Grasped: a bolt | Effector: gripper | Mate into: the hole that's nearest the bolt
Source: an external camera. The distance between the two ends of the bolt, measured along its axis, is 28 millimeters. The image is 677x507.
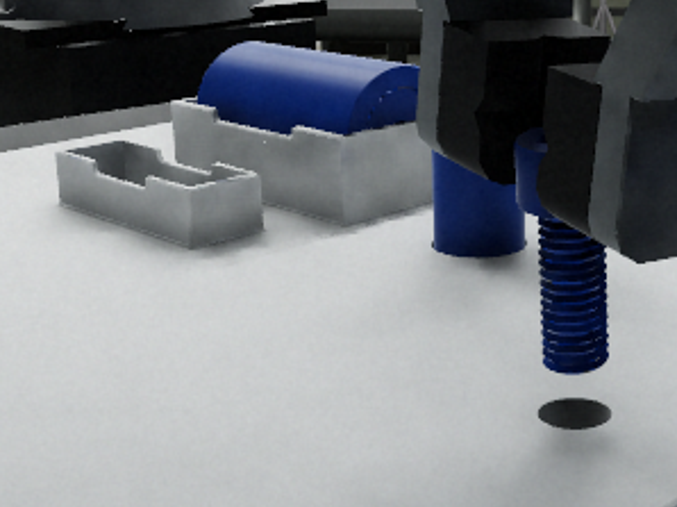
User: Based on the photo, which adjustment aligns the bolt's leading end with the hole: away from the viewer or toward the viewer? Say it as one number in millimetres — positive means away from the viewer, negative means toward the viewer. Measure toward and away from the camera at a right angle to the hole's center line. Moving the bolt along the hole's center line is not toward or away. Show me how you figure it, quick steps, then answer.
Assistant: Lower end at (575, 361), hole at (574, 412)
Gap along the axis ≈ 7.0 mm
Pushed straight in, it lands at (575, 414)
Its miss has a component of 1.9 px toward the viewer
Scale that way ≈ 3.41 px/mm
Offset = 1.9 / 3.41 = 0.6 mm
Answer: 0.6
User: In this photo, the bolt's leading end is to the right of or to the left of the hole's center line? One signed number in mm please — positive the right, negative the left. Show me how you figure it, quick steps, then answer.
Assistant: Lower end at (575, 361), hole at (574, 412)
Gap along the axis ≈ 7.0 mm
Pushed straight in, it lands at (575, 414)
Its miss has a component of 0.6 px to the right
Scale that way ≈ 8.11 px/mm
Offset = 0.6 / 8.11 = 0.1 mm
Answer: 0.1
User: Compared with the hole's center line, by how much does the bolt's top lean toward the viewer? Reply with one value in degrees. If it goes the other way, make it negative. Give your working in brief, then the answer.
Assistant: Lower end at (575, 361)
10 mm back along its center line: (573, 285)
If it were straight, that would be at (575, 283)
The difference has a component of 1.5 px toward the viewer
At about 2.72 px/mm, that's 1.5 / 2.72 = 0.6 mm
Its top leans asin(0.6 / 10) = 3° that way, so its lower end points away from the viewer
Answer: 3
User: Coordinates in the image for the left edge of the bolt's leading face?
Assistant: (542, 362)
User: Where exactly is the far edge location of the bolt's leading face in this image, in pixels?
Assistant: (575, 347)
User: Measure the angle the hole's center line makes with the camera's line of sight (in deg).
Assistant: 66
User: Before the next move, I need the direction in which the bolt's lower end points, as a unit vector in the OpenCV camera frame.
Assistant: [0.04, 0.95, 0.31]
